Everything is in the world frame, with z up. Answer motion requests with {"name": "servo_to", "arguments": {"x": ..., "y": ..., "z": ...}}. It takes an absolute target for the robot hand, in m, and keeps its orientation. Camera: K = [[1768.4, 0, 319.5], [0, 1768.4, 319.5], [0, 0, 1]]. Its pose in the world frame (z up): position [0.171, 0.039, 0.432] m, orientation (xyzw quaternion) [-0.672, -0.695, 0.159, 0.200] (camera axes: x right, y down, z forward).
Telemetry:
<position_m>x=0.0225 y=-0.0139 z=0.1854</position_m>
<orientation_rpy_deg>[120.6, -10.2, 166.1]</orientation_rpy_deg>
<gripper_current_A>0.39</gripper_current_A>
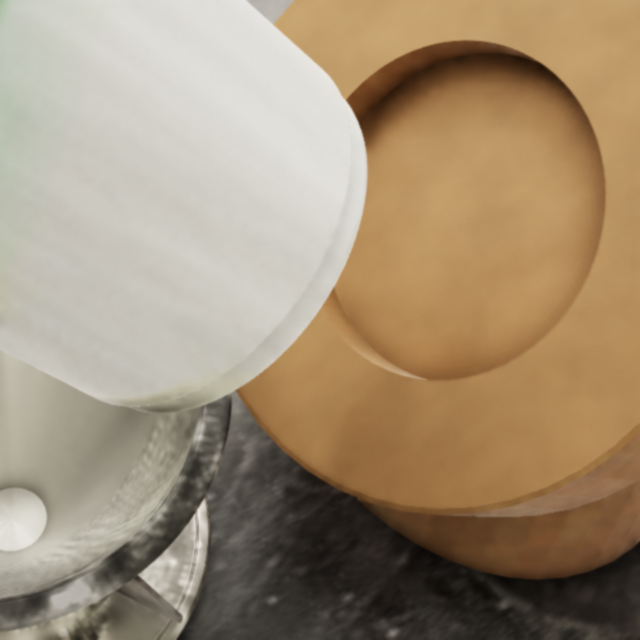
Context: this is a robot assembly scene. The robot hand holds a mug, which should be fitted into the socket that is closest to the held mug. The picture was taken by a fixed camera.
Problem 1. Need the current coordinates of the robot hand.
x=0.0225 y=-0.0139 z=0.1854
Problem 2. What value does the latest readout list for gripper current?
0.39 A
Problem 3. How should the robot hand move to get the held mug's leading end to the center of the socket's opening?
{"name": "servo_to", "arguments": {"x": -0.0220, "y": 0.0367, "z": 0.1334}}
